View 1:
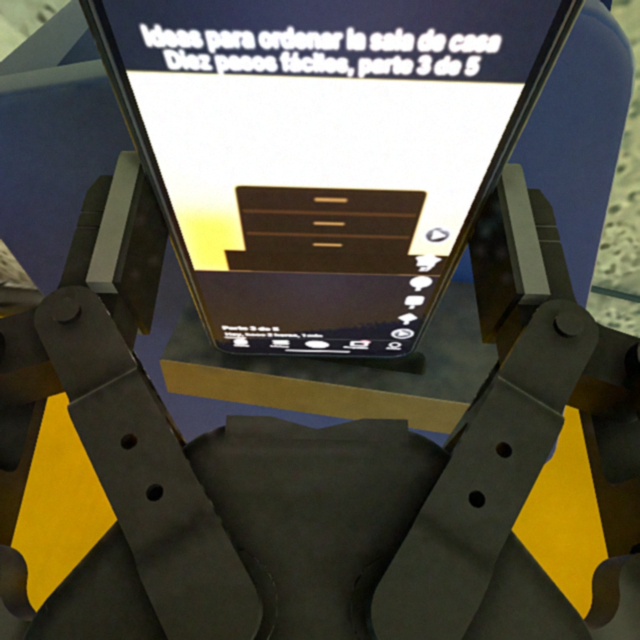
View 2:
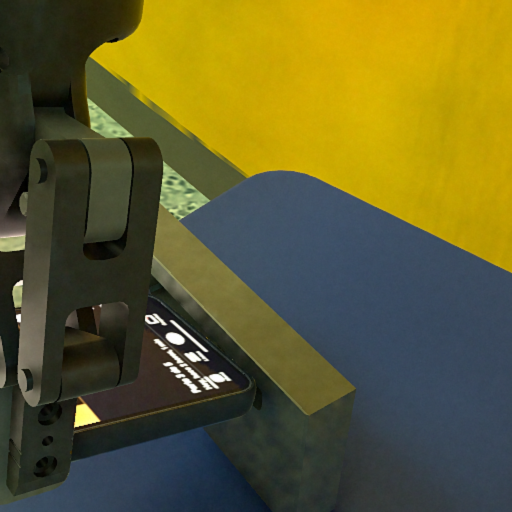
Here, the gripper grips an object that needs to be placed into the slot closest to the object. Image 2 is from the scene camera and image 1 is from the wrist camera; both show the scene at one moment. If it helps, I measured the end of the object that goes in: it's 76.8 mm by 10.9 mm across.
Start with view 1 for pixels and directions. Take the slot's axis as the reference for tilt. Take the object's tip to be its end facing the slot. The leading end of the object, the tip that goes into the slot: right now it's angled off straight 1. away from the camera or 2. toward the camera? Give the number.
1

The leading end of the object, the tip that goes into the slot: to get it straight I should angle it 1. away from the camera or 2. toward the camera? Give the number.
2

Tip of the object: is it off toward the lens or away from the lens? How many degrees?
Away from the lens, 17°

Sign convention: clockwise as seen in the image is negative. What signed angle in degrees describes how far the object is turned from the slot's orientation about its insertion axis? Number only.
8

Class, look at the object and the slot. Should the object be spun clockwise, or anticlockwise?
clockwise

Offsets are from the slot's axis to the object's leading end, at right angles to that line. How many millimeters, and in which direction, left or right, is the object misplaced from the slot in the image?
5.2 mm, left

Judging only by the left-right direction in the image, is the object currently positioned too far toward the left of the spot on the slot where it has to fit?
Yes

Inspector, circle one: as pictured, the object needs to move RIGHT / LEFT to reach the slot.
Right
